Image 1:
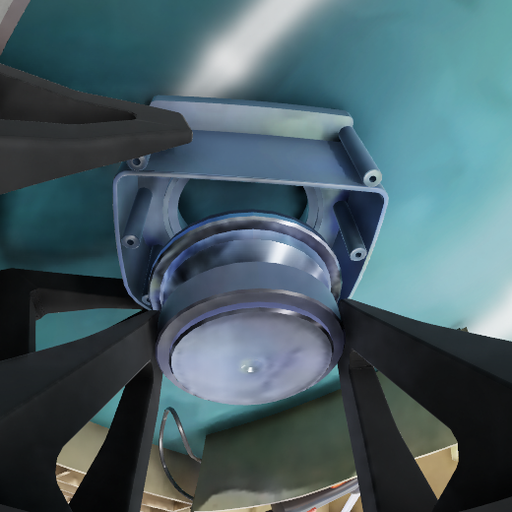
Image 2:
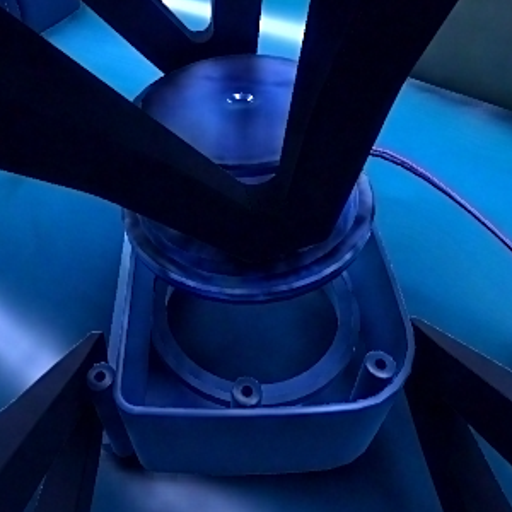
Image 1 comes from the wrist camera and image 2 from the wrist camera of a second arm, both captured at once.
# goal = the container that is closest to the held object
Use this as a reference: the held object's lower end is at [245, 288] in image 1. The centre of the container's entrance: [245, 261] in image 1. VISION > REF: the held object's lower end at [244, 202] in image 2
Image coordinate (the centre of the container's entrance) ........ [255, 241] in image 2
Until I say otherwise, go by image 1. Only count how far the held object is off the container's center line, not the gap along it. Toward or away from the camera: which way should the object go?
Away from the camera
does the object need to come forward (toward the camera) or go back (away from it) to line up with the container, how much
back, 2.9 mm
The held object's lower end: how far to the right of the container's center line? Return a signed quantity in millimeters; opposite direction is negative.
-0.5
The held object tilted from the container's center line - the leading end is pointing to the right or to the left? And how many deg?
left, 1.9°
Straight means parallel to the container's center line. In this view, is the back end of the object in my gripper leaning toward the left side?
No
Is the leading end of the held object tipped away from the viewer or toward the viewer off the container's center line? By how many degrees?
away, 2.1°
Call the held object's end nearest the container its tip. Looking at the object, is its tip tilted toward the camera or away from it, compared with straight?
away
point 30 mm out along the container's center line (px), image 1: [249, 339]
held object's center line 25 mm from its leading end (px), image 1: [252, 362]
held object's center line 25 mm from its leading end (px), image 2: [240, 105]
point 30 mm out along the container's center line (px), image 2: [259, 143]
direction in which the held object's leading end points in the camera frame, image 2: [0.09, 0.77, 0.63]
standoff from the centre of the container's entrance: 14.4 mm
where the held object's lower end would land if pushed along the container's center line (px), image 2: [244, 245]
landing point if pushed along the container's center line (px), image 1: [243, 254]
